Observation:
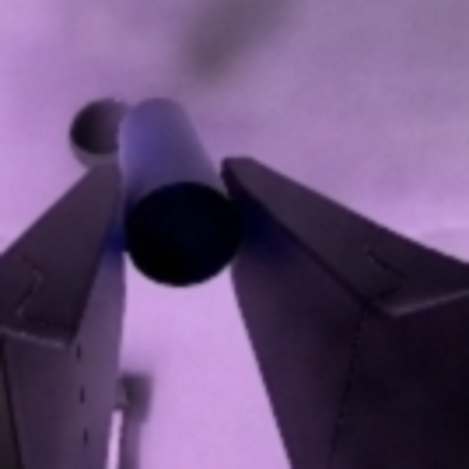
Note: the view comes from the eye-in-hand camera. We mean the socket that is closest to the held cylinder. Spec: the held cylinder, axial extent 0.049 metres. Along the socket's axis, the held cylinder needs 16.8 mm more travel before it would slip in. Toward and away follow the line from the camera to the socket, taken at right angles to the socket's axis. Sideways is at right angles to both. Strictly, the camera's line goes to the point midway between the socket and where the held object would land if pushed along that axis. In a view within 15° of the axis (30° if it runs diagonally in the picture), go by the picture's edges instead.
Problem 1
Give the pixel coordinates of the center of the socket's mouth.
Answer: (107, 136)
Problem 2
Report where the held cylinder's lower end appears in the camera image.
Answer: (157, 135)
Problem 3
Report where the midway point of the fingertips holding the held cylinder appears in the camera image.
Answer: (163, 192)
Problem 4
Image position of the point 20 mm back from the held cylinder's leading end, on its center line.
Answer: (165, 167)
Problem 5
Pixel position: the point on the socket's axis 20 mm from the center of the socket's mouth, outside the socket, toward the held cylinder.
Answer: (119, 162)
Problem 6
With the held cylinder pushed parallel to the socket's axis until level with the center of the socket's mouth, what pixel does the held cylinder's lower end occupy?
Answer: (144, 116)
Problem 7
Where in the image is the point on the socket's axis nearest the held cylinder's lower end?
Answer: (117, 157)
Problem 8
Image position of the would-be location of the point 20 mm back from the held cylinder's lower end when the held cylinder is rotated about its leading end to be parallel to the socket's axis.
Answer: (178, 165)
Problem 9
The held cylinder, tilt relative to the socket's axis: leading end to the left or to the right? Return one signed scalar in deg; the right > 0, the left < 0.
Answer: 6
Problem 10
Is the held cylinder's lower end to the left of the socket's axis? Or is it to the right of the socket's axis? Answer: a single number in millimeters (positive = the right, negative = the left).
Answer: 9
